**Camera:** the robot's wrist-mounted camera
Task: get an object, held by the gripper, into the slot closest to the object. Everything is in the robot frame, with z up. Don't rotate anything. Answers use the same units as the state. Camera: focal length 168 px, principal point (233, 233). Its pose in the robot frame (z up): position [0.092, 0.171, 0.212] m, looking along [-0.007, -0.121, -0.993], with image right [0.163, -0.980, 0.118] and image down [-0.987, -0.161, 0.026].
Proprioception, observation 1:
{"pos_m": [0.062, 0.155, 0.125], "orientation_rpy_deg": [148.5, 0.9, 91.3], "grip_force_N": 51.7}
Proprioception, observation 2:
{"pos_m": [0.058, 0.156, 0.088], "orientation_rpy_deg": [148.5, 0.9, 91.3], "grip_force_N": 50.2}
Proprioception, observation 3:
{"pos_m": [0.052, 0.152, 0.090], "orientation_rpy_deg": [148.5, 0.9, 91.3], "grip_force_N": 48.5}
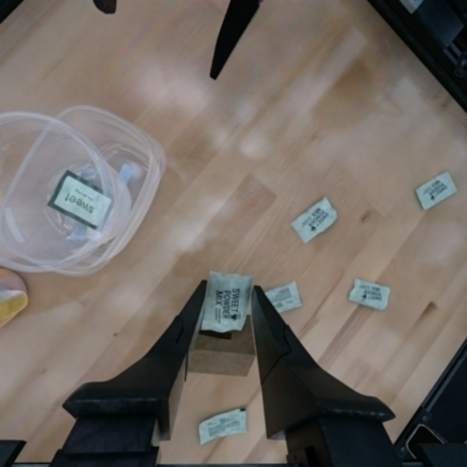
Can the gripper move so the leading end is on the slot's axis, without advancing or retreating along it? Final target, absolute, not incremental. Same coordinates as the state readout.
[0.053, 0.158, 0.087]
